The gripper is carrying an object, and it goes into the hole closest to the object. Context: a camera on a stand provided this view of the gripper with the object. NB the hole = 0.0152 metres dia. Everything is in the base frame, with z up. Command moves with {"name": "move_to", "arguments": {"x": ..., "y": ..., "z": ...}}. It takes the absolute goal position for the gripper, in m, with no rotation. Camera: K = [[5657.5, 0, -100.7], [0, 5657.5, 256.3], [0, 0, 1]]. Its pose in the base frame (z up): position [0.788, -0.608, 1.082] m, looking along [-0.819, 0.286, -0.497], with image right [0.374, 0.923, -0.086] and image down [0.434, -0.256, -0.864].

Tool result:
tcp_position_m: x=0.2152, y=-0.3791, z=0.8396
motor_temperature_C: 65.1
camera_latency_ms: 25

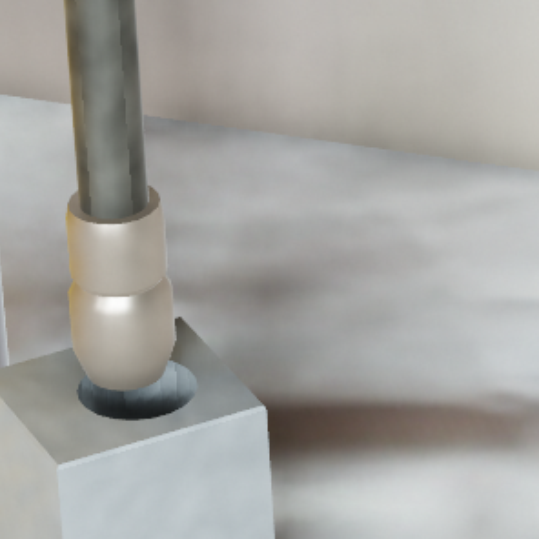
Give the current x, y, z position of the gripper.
x=0.2152, y=-0.3791, z=0.8396

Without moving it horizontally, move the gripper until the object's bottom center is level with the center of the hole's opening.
{"name": "move_to", "arguments": {"x": 0.2152, "y": -0.3791, "z": 0.8387}}

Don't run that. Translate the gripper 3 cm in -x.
{"name": "move_to", "arguments": {"x": 0.1852, "y": -0.3791, "z": 0.8396}}
